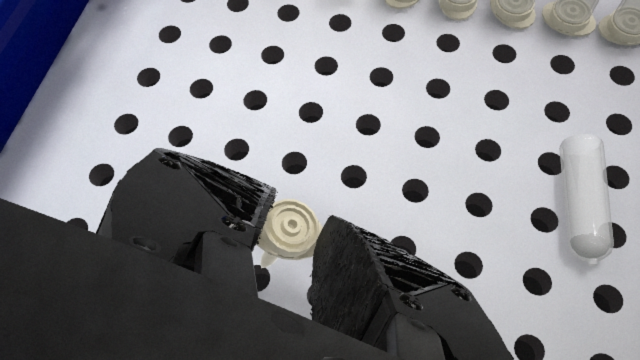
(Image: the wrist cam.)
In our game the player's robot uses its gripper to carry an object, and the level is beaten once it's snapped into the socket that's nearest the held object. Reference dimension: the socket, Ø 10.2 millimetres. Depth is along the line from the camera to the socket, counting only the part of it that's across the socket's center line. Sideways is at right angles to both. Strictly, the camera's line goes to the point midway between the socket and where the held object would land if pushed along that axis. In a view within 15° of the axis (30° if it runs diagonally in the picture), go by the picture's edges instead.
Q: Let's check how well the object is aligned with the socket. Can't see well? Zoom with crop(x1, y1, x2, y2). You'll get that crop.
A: crop(200, 200, 310, 310)
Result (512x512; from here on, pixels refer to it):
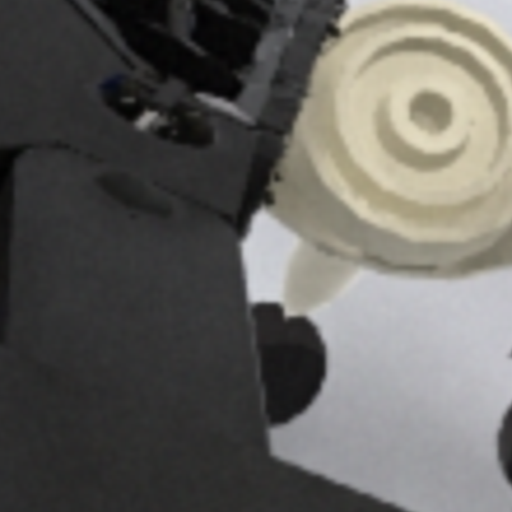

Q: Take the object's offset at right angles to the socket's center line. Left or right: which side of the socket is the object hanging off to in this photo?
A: right

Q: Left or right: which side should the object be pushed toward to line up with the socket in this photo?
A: left

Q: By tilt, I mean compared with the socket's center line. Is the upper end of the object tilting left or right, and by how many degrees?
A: Right, 20 degrees

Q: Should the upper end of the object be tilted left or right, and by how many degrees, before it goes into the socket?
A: Left, 20 degrees
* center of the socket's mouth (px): (262, 364)
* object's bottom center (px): (285, 317)
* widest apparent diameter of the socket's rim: 132 px
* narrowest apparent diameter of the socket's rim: 123 px
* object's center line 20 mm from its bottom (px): (354, 219)
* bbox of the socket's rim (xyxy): [197, 302, 327, 429]
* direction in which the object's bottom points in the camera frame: [-0.32, 0.46, 0.83]
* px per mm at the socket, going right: 13.0
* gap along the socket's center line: 11.6 mm
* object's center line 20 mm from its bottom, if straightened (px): (247, 229)
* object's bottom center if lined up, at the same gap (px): (241, 321)
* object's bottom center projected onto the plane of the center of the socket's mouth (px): (304, 361)
